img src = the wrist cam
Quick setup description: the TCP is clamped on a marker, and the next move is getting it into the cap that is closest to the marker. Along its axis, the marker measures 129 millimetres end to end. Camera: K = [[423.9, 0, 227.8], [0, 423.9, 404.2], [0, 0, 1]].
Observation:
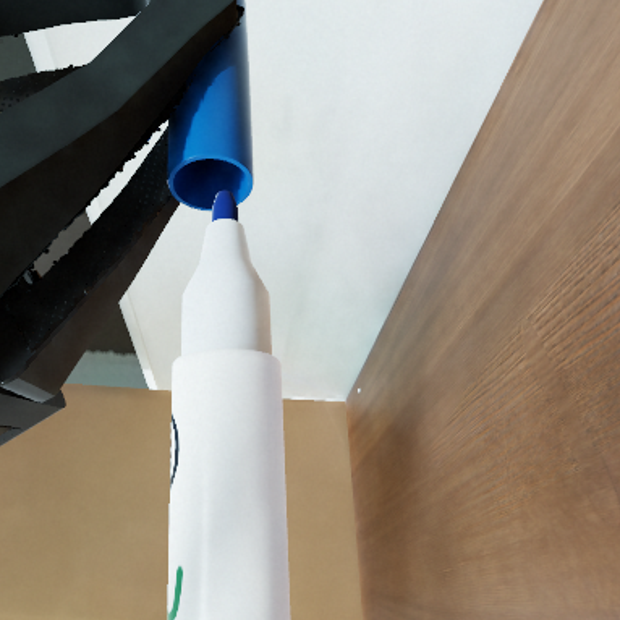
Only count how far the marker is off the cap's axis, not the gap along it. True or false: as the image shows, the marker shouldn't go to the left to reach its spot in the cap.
False
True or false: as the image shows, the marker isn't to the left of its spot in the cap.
True
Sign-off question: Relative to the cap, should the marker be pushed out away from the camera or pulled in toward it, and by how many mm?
Out away from the camera, 9.6 mm
